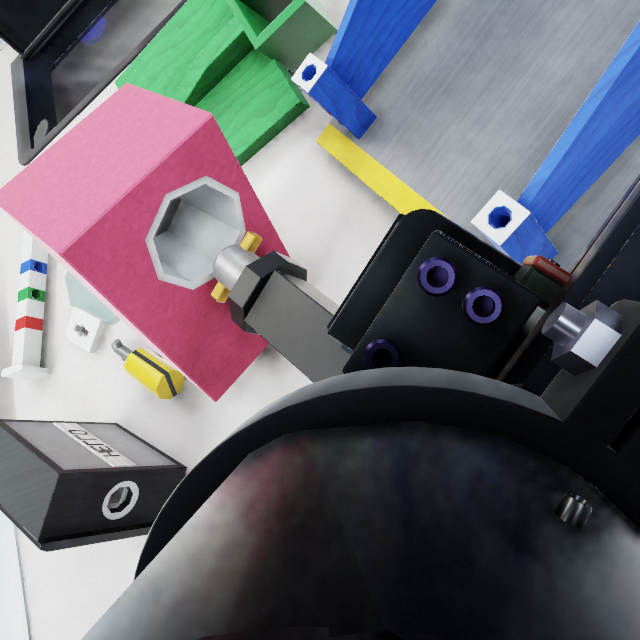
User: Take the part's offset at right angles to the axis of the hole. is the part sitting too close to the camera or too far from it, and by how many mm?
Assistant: too far from the camera, 16 mm
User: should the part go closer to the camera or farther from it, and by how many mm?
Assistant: closer to the camera, 16 mm
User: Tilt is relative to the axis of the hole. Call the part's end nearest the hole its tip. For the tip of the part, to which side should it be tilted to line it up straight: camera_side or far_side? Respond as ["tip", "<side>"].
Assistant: ["tip", "far_side"]
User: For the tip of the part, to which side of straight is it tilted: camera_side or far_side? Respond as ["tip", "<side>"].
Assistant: ["tip", "camera_side"]
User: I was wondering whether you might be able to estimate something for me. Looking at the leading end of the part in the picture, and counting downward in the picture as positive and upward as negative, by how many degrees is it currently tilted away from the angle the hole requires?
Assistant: -7°
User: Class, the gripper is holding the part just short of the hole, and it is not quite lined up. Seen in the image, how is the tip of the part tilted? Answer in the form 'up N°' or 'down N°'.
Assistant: up 7°
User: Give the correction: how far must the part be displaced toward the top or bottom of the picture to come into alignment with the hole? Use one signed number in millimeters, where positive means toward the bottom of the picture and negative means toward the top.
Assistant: -3 mm
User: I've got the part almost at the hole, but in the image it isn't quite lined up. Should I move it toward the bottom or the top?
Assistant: top
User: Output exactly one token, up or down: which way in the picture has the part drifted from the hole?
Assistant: down
